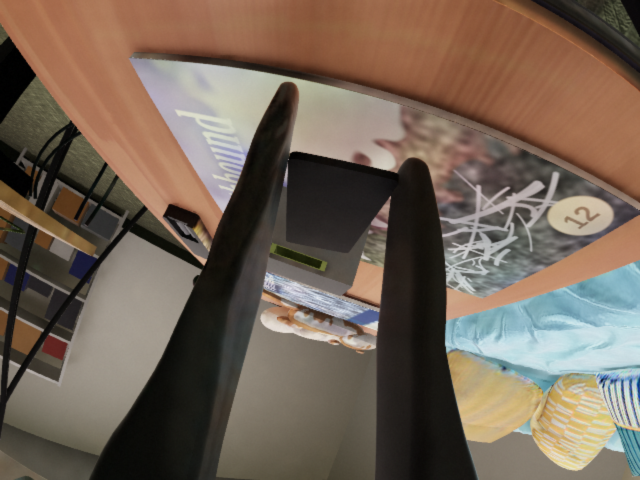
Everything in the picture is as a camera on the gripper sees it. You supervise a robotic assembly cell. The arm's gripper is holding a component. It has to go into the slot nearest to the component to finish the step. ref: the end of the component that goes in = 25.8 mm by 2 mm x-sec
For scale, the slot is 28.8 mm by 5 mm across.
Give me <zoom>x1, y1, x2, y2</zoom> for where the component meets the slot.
<zoom>140, 110, 410, 380</zoom>
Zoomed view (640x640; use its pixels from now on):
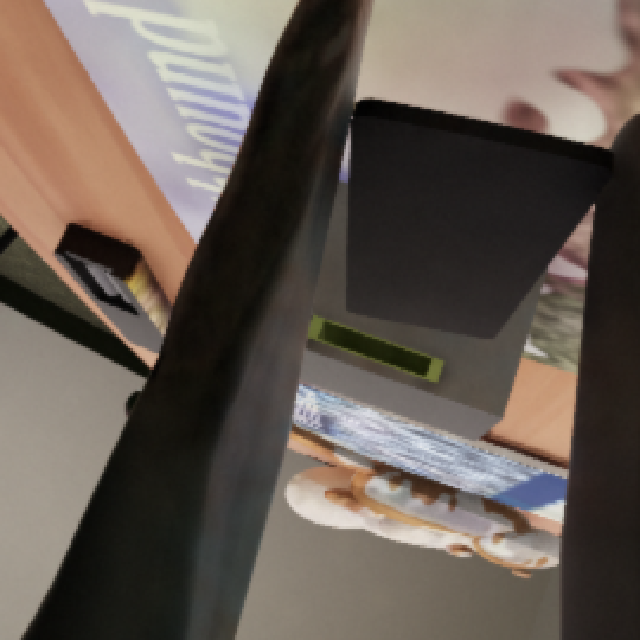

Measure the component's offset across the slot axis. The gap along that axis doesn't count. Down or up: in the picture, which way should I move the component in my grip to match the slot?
up

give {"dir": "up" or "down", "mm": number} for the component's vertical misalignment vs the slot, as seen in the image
{"dir": "down", "mm": 11}

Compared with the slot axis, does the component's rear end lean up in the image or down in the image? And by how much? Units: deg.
down, 1°

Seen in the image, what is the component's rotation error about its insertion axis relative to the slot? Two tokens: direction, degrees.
anticlockwise 9

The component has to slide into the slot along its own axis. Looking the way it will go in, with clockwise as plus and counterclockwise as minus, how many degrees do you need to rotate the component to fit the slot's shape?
+9°
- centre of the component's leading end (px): x=421, y=321
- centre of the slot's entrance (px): x=374, y=348
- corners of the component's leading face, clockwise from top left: x=349, y=302, x=494, y=329, x=492, y=340, x=347, y=313
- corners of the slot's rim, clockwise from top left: x=324, y=320, x=432, y=358, x=426, y=377, x=317, y=338
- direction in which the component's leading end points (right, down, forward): [-0.10, 0.28, 0.95]
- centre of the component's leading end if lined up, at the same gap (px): x=392, y=259
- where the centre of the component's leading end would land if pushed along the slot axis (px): x=394, y=393
